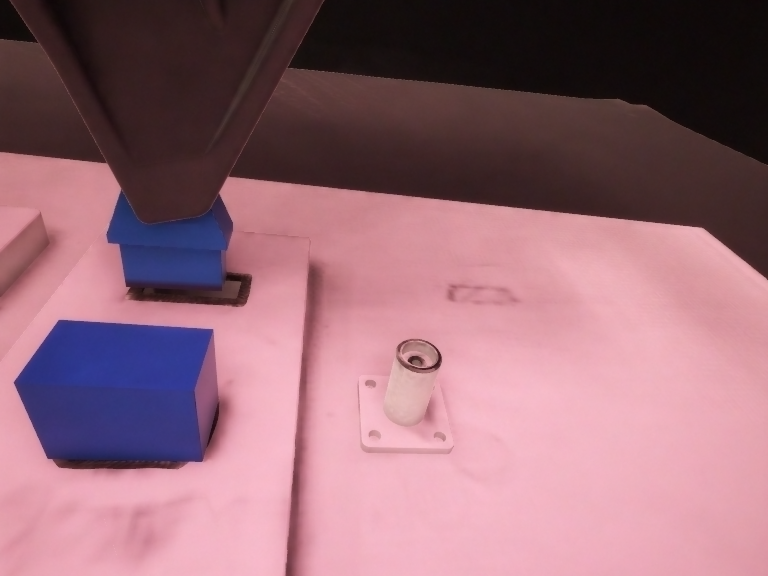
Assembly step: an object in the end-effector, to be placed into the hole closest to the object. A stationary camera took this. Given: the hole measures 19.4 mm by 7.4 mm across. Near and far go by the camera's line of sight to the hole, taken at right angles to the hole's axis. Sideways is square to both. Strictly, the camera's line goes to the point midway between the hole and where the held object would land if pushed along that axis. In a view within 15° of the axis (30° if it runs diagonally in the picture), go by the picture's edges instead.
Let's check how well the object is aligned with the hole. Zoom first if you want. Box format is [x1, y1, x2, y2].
[30, 140, 250, 360]
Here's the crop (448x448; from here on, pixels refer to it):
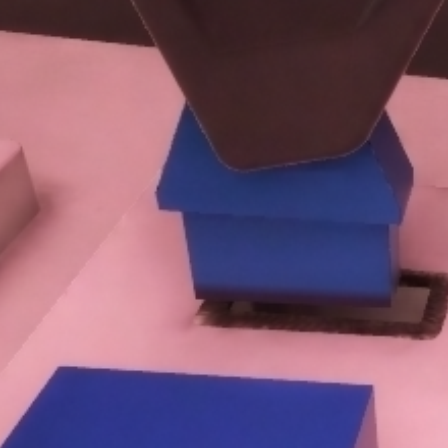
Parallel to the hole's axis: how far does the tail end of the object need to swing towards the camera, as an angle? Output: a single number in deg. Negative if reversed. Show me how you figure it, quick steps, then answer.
If it were straight, the object would be seen about 54° from end-on
It's seen about 59° from end-on
Its tail end leans 59 - 54 = 5° farther from the camera, so its bottom points closer to the camera
Answer: 5
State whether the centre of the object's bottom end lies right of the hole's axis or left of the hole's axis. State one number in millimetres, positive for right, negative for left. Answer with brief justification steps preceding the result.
Bottom at [302, 287], hole at [333, 296]
Gap along the axis ≈ 2.4 mm
Pushed straight in, it lands at [304, 305]
Its miss has a component of 29.2 px left
Scale that way ≈ 10.29 px/mm
Offset = 29.2 / 10.29 = 2.8 mm
Answer: -2.8
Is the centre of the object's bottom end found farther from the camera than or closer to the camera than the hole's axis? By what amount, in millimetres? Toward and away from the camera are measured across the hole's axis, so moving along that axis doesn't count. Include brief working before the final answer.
Bottom at [302, 287], hole at [333, 296]
Gap along the axis ≈ 2.4 mm
Pushed straight in, it lands at [304, 305]
Its miss has a component of 7.1 px closer to the camera
Scale that way ≈ 5.68 px/mm
Offset = 7.1 / 5.68 = 1.2 mm
Answer: closer, 1.2 mm
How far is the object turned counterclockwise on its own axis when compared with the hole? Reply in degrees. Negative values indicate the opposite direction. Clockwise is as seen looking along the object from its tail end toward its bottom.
3
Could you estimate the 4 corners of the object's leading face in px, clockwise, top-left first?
[214, 266], [400, 276], [391, 308], [195, 299]
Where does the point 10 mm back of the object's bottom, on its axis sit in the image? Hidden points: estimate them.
[294, 199]
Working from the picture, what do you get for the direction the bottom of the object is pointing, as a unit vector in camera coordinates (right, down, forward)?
[-0.15, 0.85, 0.51]
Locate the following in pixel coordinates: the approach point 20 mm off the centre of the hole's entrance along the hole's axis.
[316, 126]
